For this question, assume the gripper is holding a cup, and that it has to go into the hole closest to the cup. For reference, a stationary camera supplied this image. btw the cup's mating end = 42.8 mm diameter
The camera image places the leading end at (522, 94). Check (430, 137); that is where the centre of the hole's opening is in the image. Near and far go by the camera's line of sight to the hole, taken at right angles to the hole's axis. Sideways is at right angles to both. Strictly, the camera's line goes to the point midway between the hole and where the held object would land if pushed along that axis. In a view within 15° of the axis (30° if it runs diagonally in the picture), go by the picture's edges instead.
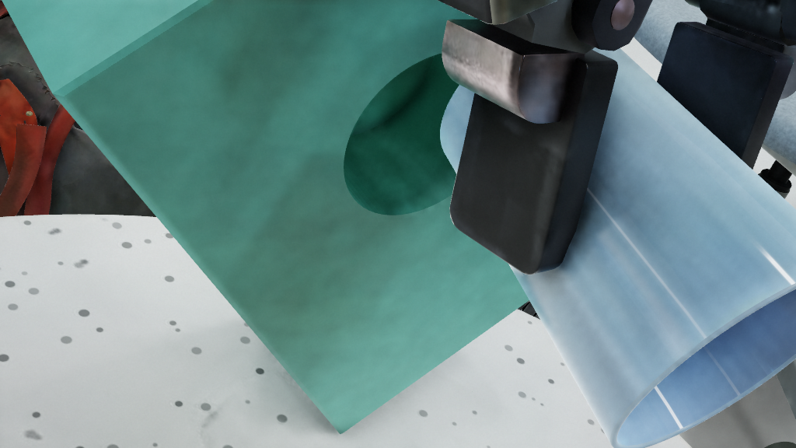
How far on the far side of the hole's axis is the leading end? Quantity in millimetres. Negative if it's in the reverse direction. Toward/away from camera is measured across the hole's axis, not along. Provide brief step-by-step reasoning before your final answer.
Leading end at (522, 94), hole at (430, 137)
Gap along the axis ≈ 19.8 mm
Pushed straight in, it lands at (466, 43)
Its miss has a component of 39.2 px closer to the camera
Scale that way ≈ 3.06 px/mm
Offset = 39.2 / 3.06 = 12.8 mm
Final answer: -12.8

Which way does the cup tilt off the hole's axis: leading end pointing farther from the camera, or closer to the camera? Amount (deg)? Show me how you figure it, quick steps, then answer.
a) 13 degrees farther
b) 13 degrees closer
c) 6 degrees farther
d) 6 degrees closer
If it were straight, the cup would be seen about 52° from end-on
It's seen about 58° from end-on
Its back end leans 58 - 52 = 6° farther from the camera, so its leading end points closer to the camera
Final answer: d

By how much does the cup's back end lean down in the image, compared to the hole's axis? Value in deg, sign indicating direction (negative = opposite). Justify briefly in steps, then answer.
Leading end at (522, 94)
50 mm back along its center line: (677, 290)
If it were straight, that would be at (699, 256)
The difference has a component of 38.0 px down in the image
At about 6.06 px/mm, that's 38.0 / 6.06 = 6.3 mm
Its back end leans asin(6.3 / 50) = 7° that way, so its leading end points up in the image
Final answer: +7

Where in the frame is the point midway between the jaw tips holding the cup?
(587, 234)

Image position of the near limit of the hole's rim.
(379, 91)

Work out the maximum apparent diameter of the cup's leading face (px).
198 px

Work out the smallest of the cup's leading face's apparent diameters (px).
103 px

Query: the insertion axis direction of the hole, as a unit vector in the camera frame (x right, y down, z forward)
[-0.51, -0.61, 0.60]

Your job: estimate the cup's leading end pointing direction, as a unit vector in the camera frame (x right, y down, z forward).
[-0.47, -0.73, 0.50]
